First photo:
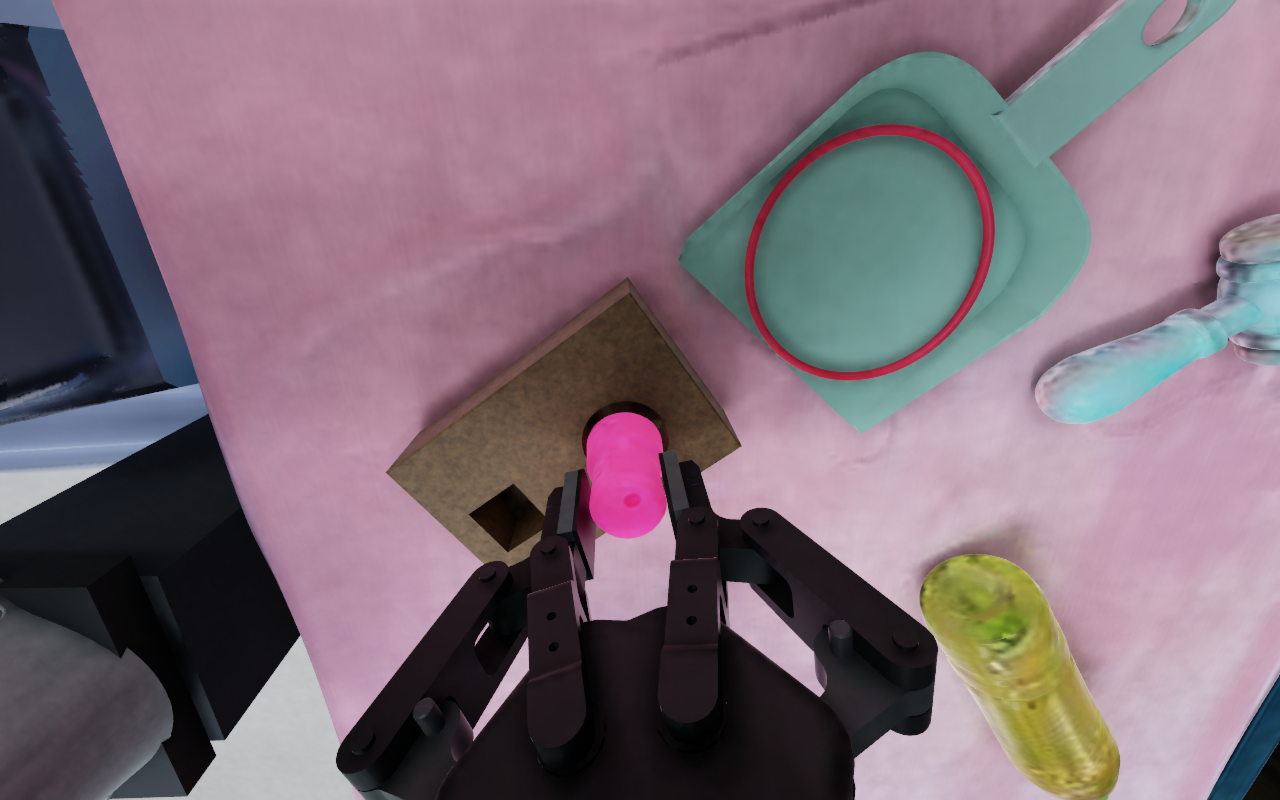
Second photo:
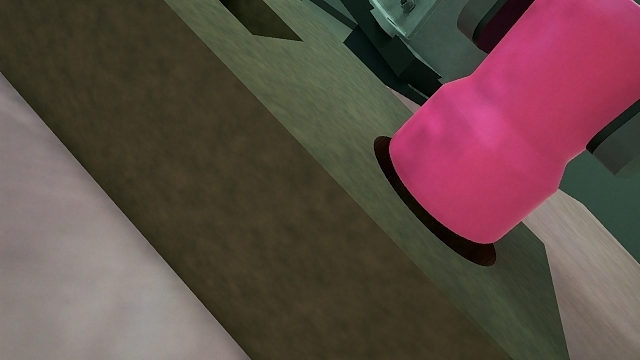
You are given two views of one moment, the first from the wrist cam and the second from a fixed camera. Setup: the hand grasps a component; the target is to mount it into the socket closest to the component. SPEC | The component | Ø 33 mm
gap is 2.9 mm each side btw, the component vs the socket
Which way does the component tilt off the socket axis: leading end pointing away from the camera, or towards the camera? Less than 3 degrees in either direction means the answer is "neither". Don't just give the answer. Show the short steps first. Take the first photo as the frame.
Leading end at [624, 443]
30 mm back along its center line: [626, 483]
If it were straight, that would be at [625, 478]
The difference has a component of 5.6 px away from the camera
At about 2.24 px/mm, that's 5.6 / 2.24 = 2.5 mm
Its back end leans asin(2.5 / 30) = 5° that way, so its leading end points towards the camera
Answer: towards
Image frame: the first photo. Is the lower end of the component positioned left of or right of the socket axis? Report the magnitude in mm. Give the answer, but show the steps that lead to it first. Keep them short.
Leading end at [624, 443], socket at [625, 441]
Gap along the axis ≈ 1.7 mm
Pushed straight in, it lands at [624, 441]
Its miss has a component of 1.3 px left
Scale that way ≈ 2.25 px/mm
Offset = 1.3 / 2.25 = 0.6 mm
Answer: left, 0.6 mm
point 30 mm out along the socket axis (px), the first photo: [627, 476]
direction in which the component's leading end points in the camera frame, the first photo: [-0.06, -0.45, 0.89]
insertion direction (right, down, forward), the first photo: [-0.04, -0.37, 0.93]
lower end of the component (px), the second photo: [440, 189]
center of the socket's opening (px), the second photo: [435, 196]
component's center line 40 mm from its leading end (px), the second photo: [589, 51]
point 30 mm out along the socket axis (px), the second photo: [543, 102]
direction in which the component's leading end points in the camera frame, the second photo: [-0.57, 0.66, 0.49]
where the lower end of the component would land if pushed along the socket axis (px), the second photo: [434, 194]
